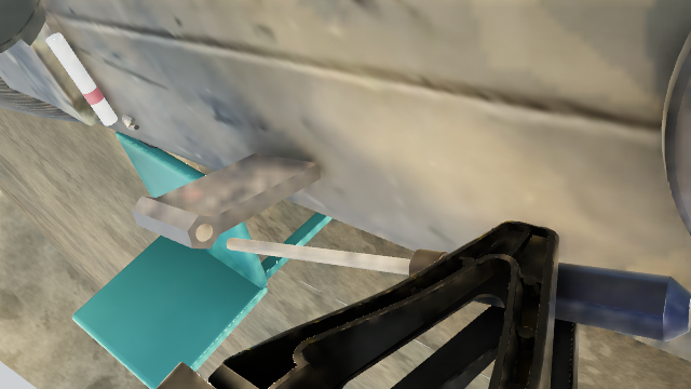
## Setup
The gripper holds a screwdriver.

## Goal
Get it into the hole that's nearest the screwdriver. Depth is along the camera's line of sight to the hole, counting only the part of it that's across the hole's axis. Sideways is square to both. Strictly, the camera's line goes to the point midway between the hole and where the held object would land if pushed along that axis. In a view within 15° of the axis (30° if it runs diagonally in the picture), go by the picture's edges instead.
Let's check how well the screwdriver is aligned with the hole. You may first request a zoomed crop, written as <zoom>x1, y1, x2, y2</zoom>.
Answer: <zoom>160, 150, 300, 290</zoom>
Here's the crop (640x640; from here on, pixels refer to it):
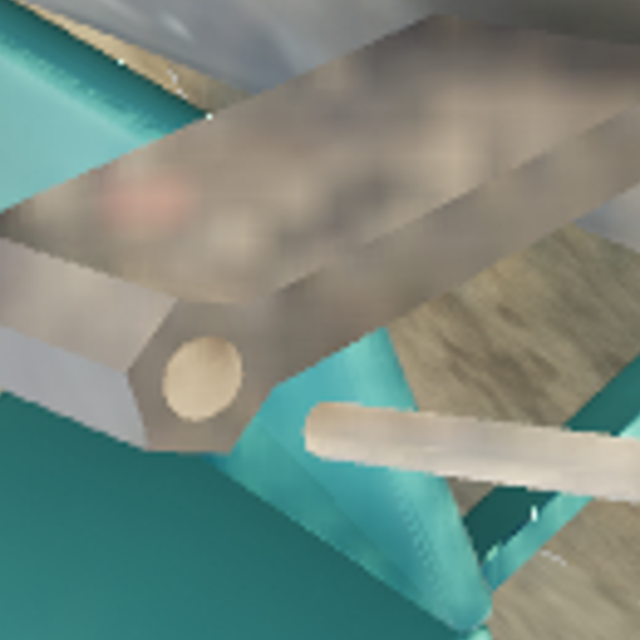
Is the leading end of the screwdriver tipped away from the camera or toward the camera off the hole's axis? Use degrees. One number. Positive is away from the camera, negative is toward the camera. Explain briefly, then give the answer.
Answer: Leading end at (322, 428)
20 mm back along its center line: (507, 456)
If it were straight, that would be at (476, 487)
The difference has a component of 20.9 px away from the camera
At about 10.52 px/mm, that's 20.9 / 10.52 = 2.0 mm
Its tail end leans asin(2.0 / 20) = 6° that way, so its leading end points toward the camera
So: -6
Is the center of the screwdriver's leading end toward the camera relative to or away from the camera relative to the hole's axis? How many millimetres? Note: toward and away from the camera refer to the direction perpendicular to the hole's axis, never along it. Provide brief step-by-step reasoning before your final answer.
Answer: Leading end at (322, 428), hole at (203, 377)
Gap along the axis ≈ 2.7 mm
Pushed straight in, it lands at (303, 421)
Its miss has a component of 108.6 px away from the camera
Scale that way ≈ 10.82 px/mm
Offset = 108.6 / 10.82 = 10.0 mm
So: 10.0 mm away
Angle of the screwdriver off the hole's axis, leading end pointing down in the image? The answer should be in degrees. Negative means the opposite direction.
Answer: +8
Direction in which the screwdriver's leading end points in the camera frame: [-0.81, -0.05, 0.59]
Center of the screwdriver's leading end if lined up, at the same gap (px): (222, 384)
